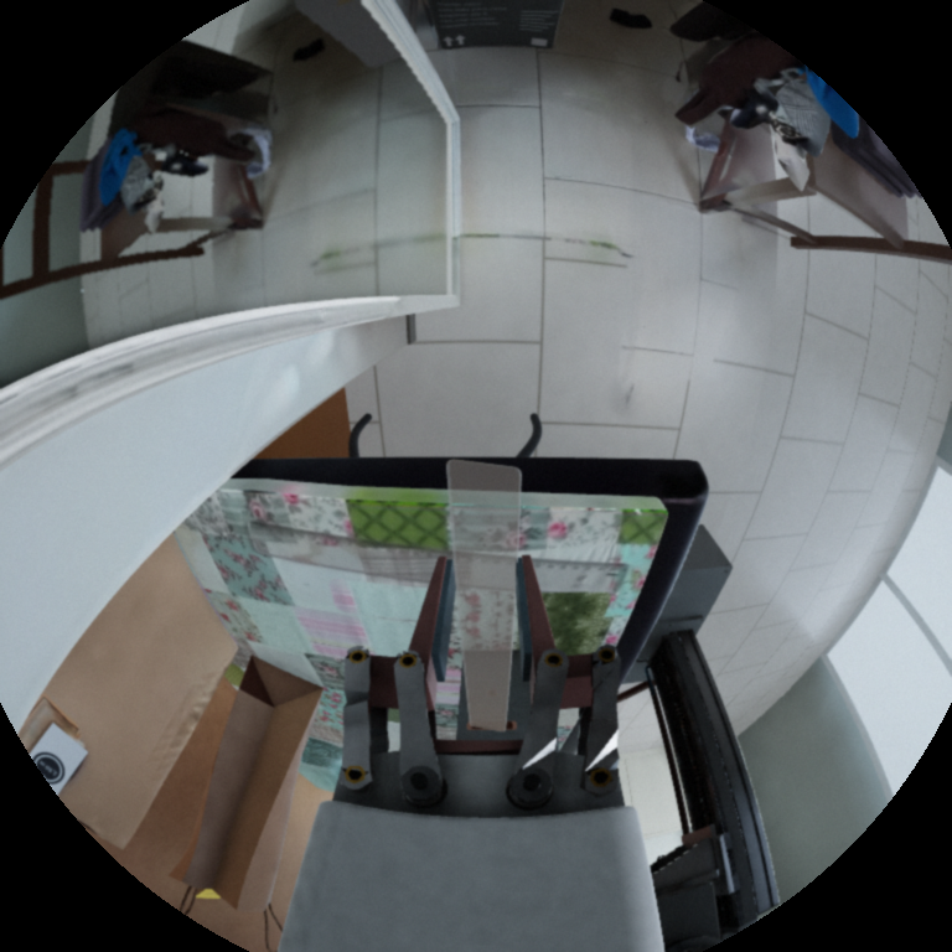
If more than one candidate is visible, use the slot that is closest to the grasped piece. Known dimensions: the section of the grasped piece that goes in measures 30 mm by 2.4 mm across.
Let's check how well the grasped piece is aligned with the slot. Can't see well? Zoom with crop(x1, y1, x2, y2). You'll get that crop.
crop(410, 620, 540, 750)
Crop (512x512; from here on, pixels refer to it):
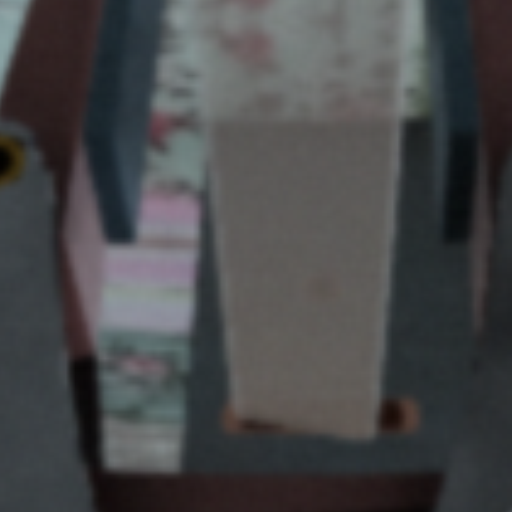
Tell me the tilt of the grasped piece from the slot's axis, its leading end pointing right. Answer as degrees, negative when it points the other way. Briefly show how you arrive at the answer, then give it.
Leading end at (303,427)
50 mm back along its center line: (302,310)
If it were straight, that would be at (297,329)
The difference has a component of 6.3 px right
At about 5.57 px/mm, that's 6.3 / 5.57 = 1.1 mm
Its rear end leans asin(1.1 / 50) = 1° that way, so its leading end points left
=> -1
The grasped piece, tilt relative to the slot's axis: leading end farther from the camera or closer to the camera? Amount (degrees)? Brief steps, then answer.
Leading end at (303,427)
50 mm back along its center line: (302,310)
If it were straight, that would be at (297,329)
The difference has a component of 19.4 px farther from the camera
At about 4.69 px/mm, that's 19.4 / 4.69 = 4.1 mm
Its rear end leans asin(4.1 / 50) = 5° that way, so its leading end points closer to the camera
=> Closer, 5°
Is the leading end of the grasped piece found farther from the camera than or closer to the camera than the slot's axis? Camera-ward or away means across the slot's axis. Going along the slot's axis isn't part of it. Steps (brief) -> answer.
Leading end at (303,427), slot at (320,416)
Gap along the axis ≈ 1.3 mm
Pushed straight in, it lands at (303,429)
Its miss has a component of 11.7 px closer to the camera
Scale that way ≈ 4.14 px/mm
Offset = 11.7 / 4.14 = 2.8 mm
=> Closer
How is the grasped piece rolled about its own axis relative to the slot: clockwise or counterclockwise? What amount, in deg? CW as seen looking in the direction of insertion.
Clockwise, 12°
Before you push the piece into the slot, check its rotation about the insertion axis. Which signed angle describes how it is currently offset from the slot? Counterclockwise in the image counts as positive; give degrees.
-12°
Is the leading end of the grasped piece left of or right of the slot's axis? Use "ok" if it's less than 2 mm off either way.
Left
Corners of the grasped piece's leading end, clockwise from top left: (238,409), (373,434), (370,443), (235,418)
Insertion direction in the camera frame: [0.05, 0.88, 0.47]
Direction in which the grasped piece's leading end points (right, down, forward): [0.03, 0.92, 0.40]
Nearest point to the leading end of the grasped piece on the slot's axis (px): (320,414)
